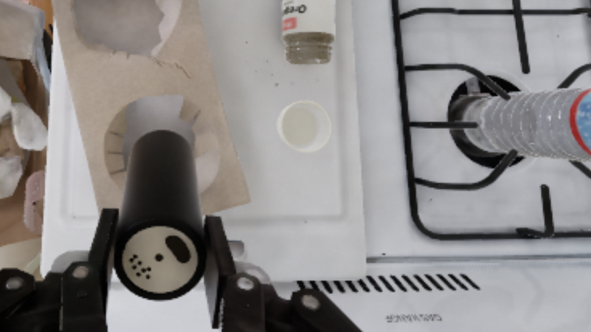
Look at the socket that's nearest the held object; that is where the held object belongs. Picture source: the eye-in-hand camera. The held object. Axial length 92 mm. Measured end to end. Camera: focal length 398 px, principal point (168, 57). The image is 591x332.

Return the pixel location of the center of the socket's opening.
(161, 149)
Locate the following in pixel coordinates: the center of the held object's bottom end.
(162, 160)
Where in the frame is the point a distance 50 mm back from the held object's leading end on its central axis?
(161, 203)
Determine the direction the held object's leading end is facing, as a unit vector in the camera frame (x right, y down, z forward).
[-0.01, -0.18, 0.98]
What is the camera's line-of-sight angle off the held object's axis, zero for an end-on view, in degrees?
24.8°
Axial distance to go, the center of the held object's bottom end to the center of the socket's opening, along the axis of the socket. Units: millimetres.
Can't tell exactly when looking along the axis: probably 27 to 57 mm. A side view would settle it.
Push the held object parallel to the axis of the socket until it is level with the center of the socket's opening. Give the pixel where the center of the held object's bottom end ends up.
(161, 154)
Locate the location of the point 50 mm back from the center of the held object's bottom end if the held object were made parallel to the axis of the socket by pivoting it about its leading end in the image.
(163, 171)
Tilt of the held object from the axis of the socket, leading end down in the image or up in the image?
up
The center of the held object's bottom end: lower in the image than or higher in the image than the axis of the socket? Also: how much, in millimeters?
lower, 3.5 mm
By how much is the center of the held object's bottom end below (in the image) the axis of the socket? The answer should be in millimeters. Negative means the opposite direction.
3.5
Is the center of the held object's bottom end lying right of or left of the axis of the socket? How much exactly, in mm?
left, 0.4 mm
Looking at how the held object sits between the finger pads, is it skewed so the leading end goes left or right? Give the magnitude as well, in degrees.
right, 0.5°
